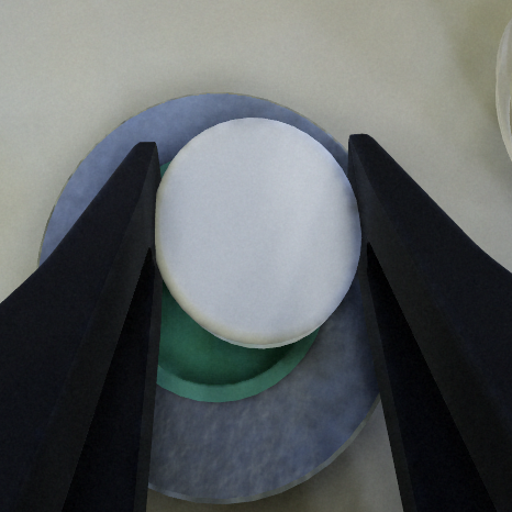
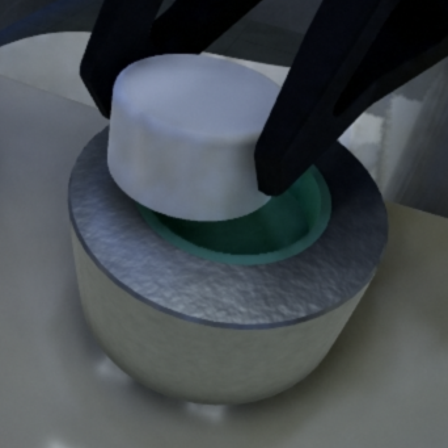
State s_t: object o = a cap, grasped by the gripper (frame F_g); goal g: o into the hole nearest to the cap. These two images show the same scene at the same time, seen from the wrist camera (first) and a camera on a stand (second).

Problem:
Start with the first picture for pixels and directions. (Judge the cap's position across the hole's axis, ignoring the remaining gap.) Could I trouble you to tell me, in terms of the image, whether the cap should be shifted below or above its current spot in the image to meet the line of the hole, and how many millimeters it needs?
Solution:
Below, 3.2 mm
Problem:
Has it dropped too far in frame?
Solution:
No
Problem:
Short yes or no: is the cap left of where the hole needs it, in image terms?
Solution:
No
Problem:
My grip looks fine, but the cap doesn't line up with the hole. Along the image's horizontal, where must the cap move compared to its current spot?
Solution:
To the left of it.
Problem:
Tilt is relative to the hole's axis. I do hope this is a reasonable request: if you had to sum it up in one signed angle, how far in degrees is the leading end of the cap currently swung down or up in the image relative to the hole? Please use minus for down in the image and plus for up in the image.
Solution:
+5°
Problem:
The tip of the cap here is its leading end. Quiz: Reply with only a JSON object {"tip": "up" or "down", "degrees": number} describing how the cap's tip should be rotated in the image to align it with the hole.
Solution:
{"tip": "down", "degrees": 5}
